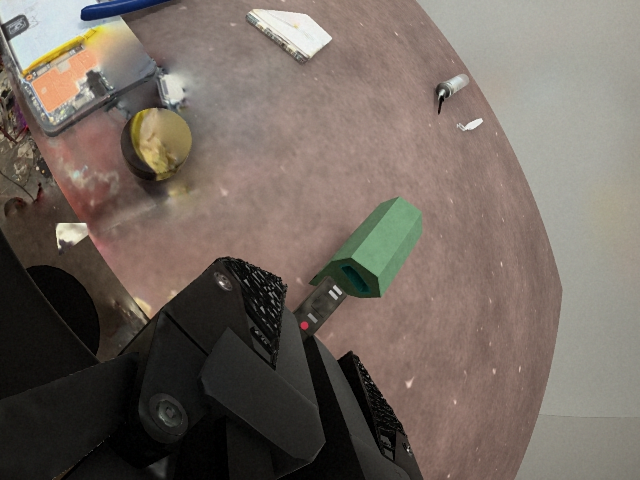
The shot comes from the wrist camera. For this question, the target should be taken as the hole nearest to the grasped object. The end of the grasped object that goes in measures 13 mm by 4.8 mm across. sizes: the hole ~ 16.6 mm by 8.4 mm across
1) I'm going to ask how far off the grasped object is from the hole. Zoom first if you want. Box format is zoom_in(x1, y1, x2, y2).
zoom_in(250, 240, 380, 370)
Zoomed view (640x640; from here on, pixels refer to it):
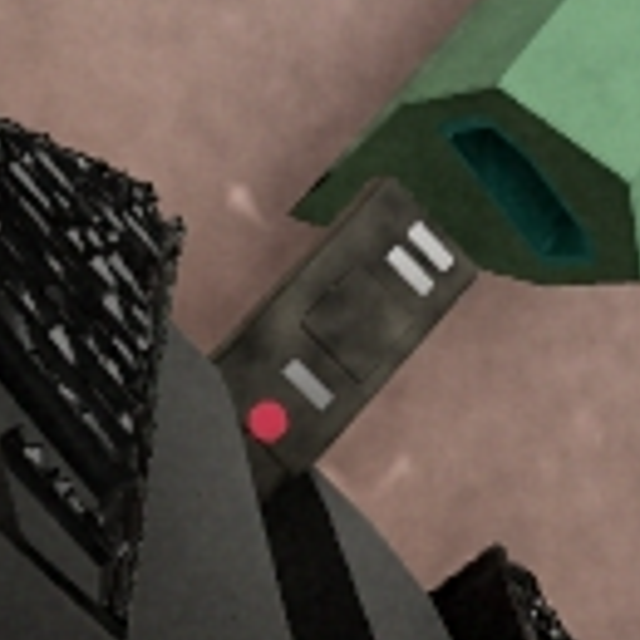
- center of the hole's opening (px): (522, 193)
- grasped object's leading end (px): (429, 223)
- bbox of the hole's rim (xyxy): [452, 128, 583, 255]
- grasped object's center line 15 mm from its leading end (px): (323, 341)
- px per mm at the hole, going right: 10.4
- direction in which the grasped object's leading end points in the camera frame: [0.64, -0.65, 0.41]
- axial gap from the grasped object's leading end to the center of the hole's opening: 10 mm
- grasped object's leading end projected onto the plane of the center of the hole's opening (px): (486, 152)

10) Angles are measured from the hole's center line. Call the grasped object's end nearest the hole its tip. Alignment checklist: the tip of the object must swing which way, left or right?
left

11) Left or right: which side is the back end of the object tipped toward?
Left

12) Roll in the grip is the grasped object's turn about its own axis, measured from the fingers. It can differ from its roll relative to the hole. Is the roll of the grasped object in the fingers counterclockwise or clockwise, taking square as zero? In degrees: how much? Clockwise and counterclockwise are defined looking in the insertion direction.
2° counterclockwise

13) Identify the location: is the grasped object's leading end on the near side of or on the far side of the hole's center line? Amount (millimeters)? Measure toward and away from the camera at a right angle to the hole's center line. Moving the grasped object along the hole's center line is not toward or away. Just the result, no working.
2 mm to the near side

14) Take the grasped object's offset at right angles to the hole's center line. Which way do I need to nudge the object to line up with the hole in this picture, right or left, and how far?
Right, 5 mm

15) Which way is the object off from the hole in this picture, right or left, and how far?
Left, 5 mm

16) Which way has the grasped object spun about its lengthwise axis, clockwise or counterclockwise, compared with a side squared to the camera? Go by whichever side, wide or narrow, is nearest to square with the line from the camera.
clockwise

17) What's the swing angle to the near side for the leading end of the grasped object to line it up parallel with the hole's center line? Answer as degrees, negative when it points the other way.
-7

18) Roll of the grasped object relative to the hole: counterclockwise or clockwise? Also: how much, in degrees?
9° counterclockwise

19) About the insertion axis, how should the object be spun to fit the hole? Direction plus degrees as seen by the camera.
CW 9°
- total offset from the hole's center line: 5 mm
